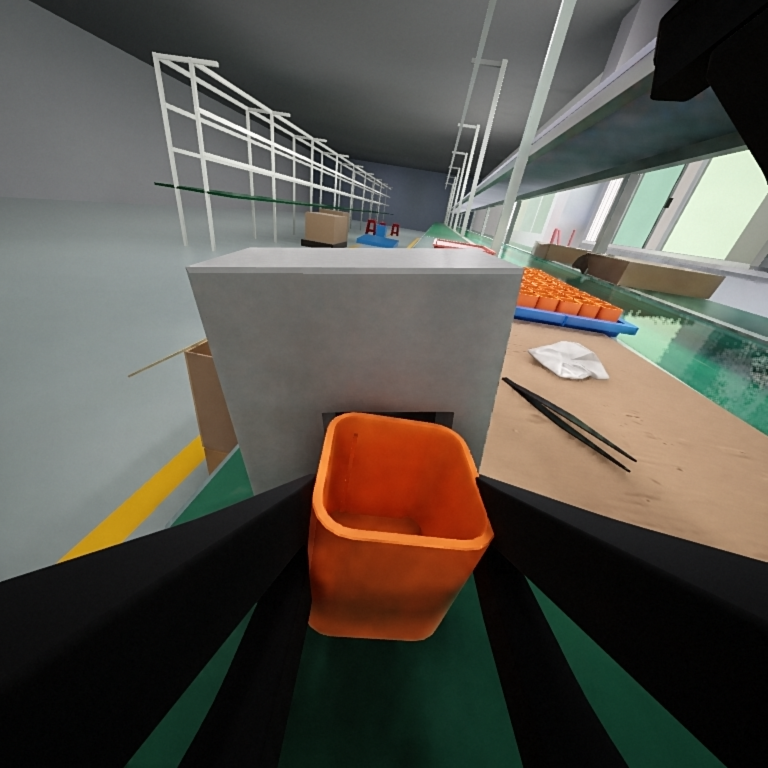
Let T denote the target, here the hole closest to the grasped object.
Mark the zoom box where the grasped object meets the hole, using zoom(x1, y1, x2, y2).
zoom(140, 350, 480, 690)
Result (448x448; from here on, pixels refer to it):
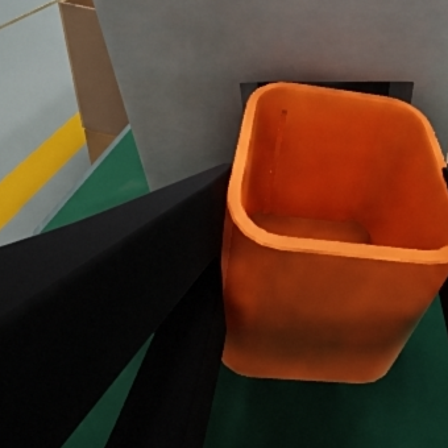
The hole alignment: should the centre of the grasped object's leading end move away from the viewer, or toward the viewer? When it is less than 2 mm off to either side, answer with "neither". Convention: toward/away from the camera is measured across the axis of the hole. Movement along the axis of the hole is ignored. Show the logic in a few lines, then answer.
Leading end at (321, 156), hole at (326, 152)
Gap along the axis ≈ 2.3 mm
Pushed straight in, it lands at (321, 148)
Its miss has a component of 4.0 px toward the viewer
Scale that way ≈ 3.5 px/mm
Offset = 4.0 / 3.5 = 1.1 mm
Final answer: neither
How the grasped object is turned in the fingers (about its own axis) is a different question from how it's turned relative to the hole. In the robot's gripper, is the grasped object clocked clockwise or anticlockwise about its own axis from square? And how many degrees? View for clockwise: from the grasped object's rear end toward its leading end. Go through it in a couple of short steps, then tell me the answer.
Across its leading end, its midline runs from (257, 148) to (382, 164)
Square in the fingers, that would run from (257, 157) to (384, 155)
So it's rolled about 11° clockwise
Final answer: clockwise, 11 degrees
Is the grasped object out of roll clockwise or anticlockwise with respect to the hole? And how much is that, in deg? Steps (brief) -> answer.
Across its leading end, its midline runs from (257, 148) to (382, 164)
Matched to the hole, that would run from (257, 157) to (384, 155)
So it's rolled about 11° clockwise
Final answer: clockwise, 11 degrees
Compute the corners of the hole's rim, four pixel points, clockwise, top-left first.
(239, 82), (414, 81), (395, 208), (254, 210)
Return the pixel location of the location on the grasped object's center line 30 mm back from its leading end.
(326, 315)
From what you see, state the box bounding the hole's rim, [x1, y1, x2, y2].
[239, 81, 414, 210]
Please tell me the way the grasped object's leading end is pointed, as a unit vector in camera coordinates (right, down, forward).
[-0.02, -0.49, 0.87]
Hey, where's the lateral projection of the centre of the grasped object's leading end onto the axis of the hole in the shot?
(326, 160)
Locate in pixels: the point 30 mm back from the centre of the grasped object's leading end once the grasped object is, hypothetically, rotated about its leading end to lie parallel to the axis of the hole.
(325, 315)
